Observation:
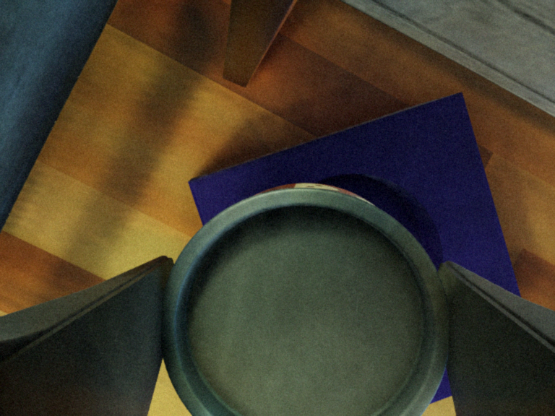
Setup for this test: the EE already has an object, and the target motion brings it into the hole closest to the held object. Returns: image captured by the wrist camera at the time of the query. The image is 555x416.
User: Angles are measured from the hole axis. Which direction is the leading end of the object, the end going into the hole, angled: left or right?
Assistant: right

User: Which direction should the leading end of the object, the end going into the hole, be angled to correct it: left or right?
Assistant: left

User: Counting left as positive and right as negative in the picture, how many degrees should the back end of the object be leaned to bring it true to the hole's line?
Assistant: -10°

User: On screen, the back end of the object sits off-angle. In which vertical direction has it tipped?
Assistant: Down

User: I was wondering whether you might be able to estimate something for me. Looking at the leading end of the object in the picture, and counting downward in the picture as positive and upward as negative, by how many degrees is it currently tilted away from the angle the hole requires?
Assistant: -3°

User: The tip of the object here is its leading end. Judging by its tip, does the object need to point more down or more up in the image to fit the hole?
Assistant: down

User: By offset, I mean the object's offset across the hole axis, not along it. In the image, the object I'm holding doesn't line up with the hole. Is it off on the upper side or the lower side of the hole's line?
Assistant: lower

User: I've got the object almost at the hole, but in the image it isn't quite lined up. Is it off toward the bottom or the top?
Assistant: bottom

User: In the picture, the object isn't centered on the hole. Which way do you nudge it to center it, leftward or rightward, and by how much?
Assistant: Rightward, 22.3 mm
